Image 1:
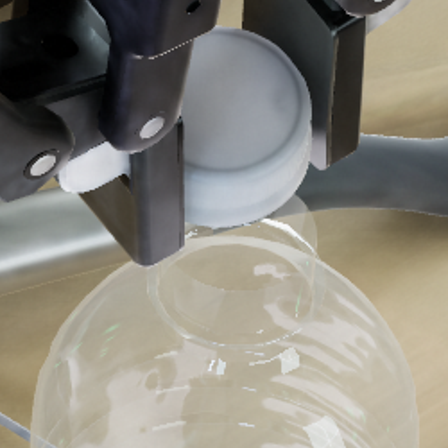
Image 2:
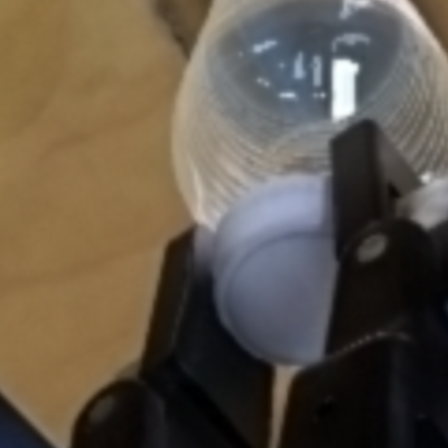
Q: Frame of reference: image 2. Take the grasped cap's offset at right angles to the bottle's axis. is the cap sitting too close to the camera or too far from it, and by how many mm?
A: too close to the camera, 1 mm
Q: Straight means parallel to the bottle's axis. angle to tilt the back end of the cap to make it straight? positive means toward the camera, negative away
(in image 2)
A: +13.5°
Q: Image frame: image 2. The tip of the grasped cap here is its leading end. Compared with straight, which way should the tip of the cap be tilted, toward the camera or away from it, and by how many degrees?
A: Away from the camera, 13.5°
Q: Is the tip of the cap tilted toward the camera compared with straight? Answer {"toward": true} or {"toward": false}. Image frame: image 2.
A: {"toward": true}
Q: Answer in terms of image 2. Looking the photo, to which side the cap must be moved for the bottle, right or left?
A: Right
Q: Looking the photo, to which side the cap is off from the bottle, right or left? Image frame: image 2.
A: Left
